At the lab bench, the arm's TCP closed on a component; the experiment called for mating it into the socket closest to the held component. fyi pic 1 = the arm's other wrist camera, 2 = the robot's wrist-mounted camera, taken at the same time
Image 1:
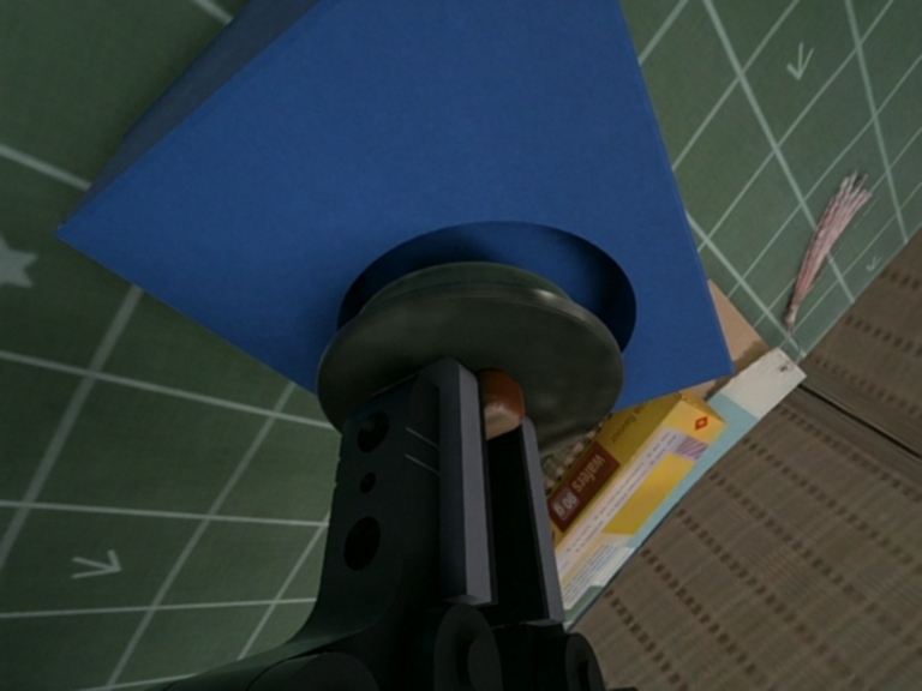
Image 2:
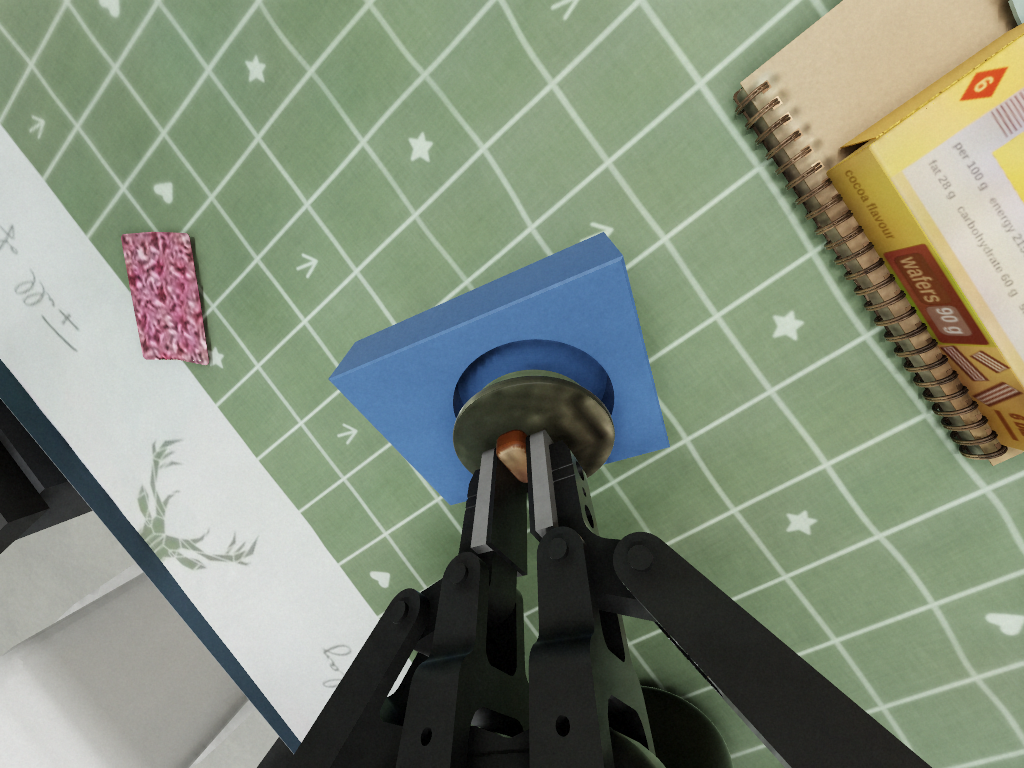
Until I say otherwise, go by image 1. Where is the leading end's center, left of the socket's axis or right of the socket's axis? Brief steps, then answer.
Leading end at [467, 348], socket at [486, 342]
Gap along the axis ≈ 1.4 mm
Pushed straight in, it lands at [467, 343]
Its miss has a component of 19.2 px left
Scale that way ≈ 4.62 px/mm
Offset = 19.2 / 4.62 = 4.2 mm
Final answer: Left
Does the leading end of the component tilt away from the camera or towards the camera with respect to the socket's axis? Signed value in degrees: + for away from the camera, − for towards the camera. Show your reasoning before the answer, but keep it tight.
Leading end at [467, 348]
10 mm back along its center line: [469, 386]
If it were straight, that would be at [470, 387]
The difference has a component of 0.2 px towards the camera
At about 2.8 px/mm, that's 0.2 / 2.8 = 0.1 mm
Its rear end leans asin(0.1 / 10) = 1° that way, so its leading end points away from the camera
Final answer: 1
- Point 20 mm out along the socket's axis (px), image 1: [494, 423]
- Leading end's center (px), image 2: [532, 419]
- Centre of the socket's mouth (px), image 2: [533, 409]
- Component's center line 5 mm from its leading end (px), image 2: [532, 428]
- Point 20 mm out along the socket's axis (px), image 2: [535, 447]
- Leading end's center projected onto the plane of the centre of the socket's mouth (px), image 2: [531, 416]
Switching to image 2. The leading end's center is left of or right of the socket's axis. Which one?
Left
